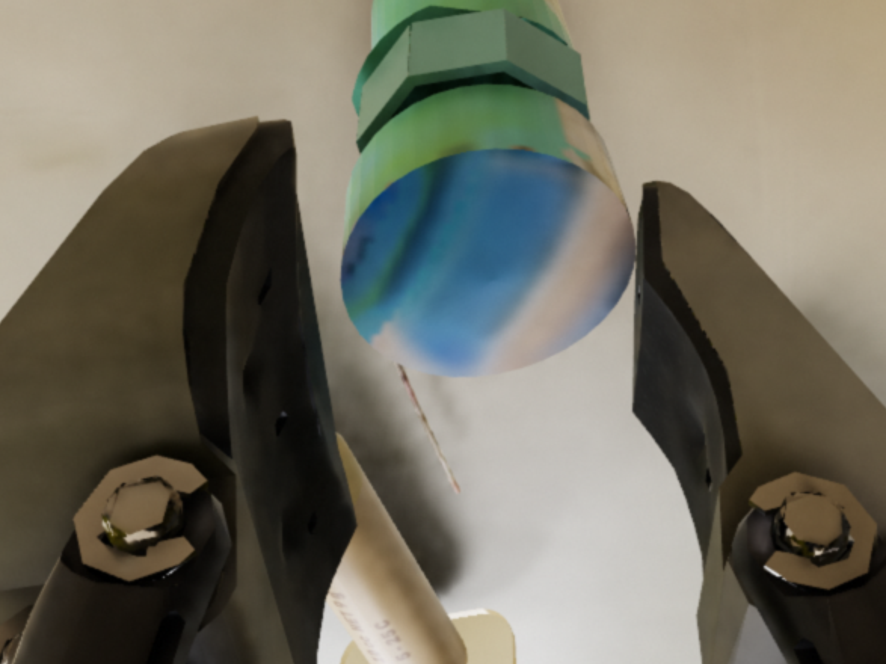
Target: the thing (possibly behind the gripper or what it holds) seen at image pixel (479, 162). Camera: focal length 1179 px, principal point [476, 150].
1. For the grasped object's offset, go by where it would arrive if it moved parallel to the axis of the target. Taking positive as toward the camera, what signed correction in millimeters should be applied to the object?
+4 mm

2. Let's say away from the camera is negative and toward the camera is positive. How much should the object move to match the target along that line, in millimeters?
+4 mm

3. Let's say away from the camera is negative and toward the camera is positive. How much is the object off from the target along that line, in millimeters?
-4 mm

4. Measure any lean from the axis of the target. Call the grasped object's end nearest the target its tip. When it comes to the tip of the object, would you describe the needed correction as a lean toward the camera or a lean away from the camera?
Toward

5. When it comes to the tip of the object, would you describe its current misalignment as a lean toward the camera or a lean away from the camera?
Away

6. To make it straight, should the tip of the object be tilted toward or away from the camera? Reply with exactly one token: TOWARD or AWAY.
TOWARD
